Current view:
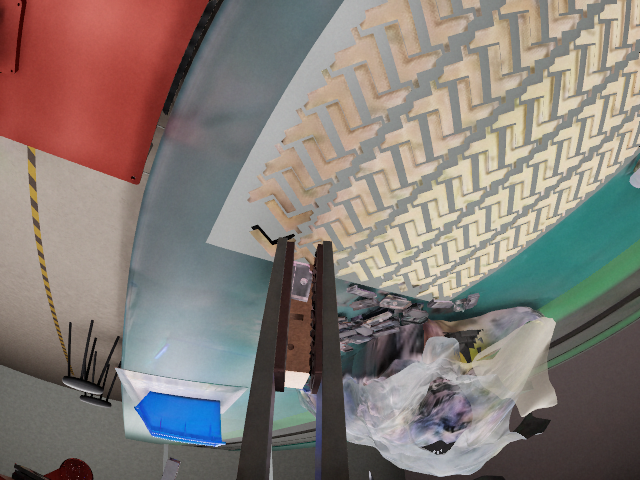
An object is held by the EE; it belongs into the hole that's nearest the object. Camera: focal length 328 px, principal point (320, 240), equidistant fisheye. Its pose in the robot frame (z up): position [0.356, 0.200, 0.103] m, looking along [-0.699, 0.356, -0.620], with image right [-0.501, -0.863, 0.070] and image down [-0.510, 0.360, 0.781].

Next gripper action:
Tilt the object's rear end 11° nearer to the camera, pivoting on its leading end. Turn it 7° anticlockwise, as seen from its rear end. Shift the object 2.1 mm nearer to the camera. Then push it straight in.

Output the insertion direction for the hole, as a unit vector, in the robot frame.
[-0.77, 0.64, 0.00]

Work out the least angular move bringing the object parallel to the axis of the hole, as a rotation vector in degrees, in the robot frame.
[-7, -8, 1]

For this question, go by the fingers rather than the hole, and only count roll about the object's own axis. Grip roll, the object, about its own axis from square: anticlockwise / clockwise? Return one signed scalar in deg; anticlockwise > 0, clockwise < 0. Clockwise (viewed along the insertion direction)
-8
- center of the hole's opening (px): (293, 316)
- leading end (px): (298, 298)
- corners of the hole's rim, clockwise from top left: (284, 312), (303, 314), (303, 320), (283, 318)
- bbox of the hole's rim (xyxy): [283, 312, 303, 320]
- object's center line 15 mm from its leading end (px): (302, 275)
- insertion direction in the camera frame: [-0.16, 0.62, 0.77]
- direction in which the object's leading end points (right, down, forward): [-0.16, 0.76, 0.63]
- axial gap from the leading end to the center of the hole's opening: 15.2 mm
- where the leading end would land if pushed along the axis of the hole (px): (294, 312)
